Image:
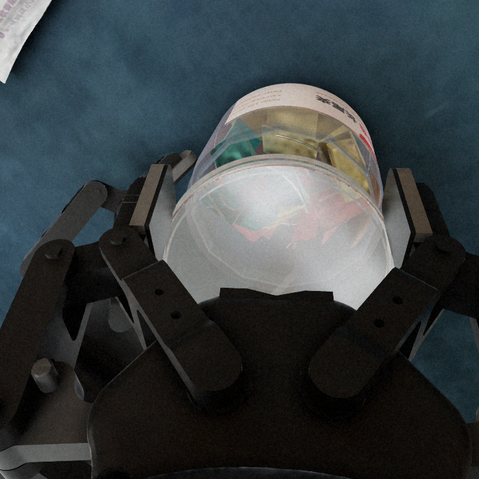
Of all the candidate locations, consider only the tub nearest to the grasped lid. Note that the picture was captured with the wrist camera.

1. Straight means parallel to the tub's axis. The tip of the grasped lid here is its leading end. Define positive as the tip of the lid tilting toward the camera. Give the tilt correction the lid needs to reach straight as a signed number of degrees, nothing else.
10
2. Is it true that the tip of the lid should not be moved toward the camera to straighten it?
No
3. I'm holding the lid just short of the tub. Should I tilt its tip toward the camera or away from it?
Toward the camera.
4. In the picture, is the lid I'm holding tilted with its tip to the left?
Yes
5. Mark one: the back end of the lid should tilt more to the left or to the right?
left
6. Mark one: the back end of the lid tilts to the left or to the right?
right
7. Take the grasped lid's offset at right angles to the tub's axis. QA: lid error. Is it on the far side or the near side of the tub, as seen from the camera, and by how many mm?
Far side, 3.9 mm
